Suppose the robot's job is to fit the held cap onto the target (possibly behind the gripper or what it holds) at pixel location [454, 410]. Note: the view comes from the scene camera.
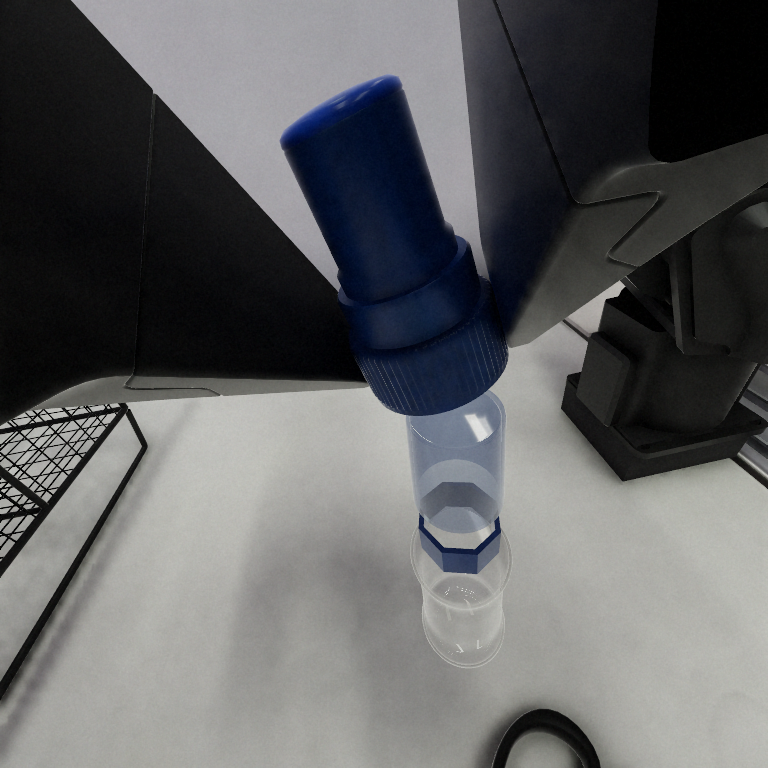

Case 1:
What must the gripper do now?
Tilt the held cap's top 14° to the right and 2° away from the viewer, pivoting on its bottom. Move the held cap 3 mm to the right and 5 mm toward the viewer. Then push it straight on.

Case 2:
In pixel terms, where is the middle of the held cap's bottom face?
[437, 366]

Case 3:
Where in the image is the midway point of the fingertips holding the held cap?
[445, 338]

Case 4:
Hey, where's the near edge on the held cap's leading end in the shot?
[439, 414]

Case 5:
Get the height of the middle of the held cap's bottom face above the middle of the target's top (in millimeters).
8 mm

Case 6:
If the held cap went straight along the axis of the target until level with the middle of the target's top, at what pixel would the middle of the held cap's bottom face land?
[439, 396]

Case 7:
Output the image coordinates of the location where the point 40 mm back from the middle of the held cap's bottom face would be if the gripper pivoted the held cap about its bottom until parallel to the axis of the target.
[420, 125]

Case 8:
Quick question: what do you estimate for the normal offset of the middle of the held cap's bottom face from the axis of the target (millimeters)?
6 mm
